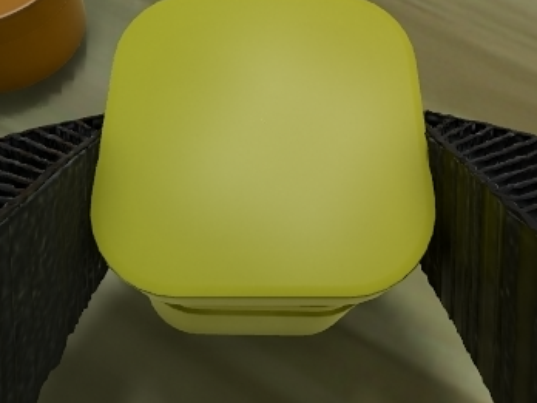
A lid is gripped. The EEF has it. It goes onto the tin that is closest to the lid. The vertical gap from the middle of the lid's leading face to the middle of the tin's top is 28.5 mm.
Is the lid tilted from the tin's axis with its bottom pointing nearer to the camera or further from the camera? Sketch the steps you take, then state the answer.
Bottom at (264, 144)
10 mm back along its center line: (264, 125)
If it were straight, that would be at (270, 119)
The difference has a component of 6.3 px nearer to the camera
At about 5.15 px/mm, that's 6.3 / 5.15 = 1.2 mm
Its rear end leans asin(1.2 / 10) = 7° that way, so its bottom points further from the camera
Answer: further

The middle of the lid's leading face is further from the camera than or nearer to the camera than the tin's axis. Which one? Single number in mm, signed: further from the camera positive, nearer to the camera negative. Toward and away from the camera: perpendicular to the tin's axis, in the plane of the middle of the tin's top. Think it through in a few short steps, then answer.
Bottom at (264, 144), tin at (263, 181)
Gap along the axis ≈ 28.5 mm
Pushed straight on, it lands at (252, 199)
Its miss has a component of 19.6 px nearer to the camera
Scale that way ≈ 4.18 px/mm
Offset = 19.6 / 4.18 = 4.7 mm
Answer: -4.7

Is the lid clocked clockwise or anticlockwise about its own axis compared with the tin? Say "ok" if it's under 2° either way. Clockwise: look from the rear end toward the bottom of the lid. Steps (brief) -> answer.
Across its bottom, its midline runs from (116, 144) to (412, 145)
Matched to the tin, that would run from (116, 144) to (411, 144)
So it's rolled about 0°
Answer: ok

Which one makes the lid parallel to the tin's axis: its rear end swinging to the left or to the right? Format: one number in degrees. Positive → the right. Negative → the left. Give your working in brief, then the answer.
Bottom at (264, 144)
10 mm back along its center line: (264, 125)
If it were straight, that would be at (270, 119)
The difference has a component of 4.5 px to the left
At about 5.78 px/mm, that's 4.5 / 5.78 = 0.8 mm
Its rear end leans asin(0.8 / 10) = 5° that way, so its bottom points to the right
Answer: +5

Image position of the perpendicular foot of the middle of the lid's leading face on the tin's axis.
(277, 125)
